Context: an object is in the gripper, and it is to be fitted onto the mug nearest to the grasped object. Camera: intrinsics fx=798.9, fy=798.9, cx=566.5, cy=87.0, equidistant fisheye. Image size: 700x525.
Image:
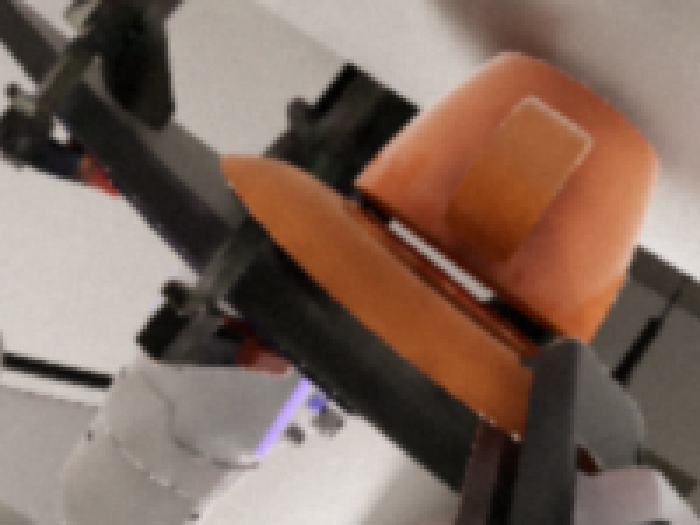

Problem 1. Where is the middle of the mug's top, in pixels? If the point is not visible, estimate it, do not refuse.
[466, 269]
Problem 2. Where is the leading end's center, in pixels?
[453, 284]
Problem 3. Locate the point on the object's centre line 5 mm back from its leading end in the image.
[437, 304]
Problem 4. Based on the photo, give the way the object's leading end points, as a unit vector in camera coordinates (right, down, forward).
[0.61, -0.75, 0.23]
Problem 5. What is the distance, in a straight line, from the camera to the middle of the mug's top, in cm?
16.7 cm
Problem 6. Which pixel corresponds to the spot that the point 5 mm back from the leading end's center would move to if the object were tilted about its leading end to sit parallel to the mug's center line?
[438, 305]
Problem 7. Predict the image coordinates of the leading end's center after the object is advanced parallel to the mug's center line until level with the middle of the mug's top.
[466, 267]
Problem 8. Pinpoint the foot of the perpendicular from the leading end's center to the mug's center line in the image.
[454, 286]
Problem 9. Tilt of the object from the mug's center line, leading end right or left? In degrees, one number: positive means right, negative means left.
3
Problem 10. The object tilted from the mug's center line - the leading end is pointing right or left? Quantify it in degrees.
right, 3°
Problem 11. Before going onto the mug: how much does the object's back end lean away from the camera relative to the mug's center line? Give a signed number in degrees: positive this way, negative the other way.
3
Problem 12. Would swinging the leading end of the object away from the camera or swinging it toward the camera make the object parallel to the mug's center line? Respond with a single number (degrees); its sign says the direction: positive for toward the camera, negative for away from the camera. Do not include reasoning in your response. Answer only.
-3
